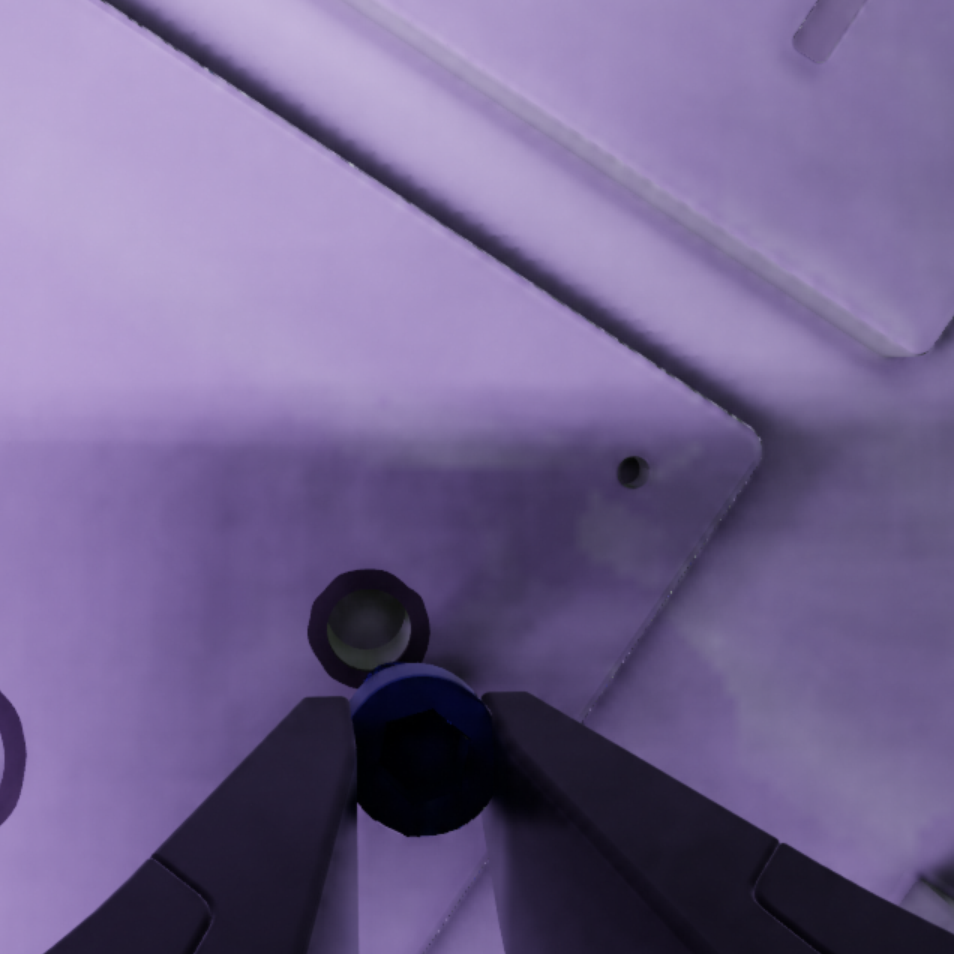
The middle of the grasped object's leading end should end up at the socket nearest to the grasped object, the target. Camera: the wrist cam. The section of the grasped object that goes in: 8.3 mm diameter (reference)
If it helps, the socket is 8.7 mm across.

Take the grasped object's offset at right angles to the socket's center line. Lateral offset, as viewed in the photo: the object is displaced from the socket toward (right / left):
Right
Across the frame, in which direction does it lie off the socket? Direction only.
right
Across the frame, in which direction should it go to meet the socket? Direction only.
left
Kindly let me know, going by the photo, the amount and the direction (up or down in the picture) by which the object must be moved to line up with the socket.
Up, 7.0 mm
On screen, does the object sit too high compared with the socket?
No
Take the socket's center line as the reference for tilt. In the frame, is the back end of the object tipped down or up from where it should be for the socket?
up
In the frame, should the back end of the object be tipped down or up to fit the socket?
down
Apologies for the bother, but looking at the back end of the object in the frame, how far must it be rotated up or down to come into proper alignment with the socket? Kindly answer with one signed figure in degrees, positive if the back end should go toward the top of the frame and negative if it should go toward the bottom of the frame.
-7°
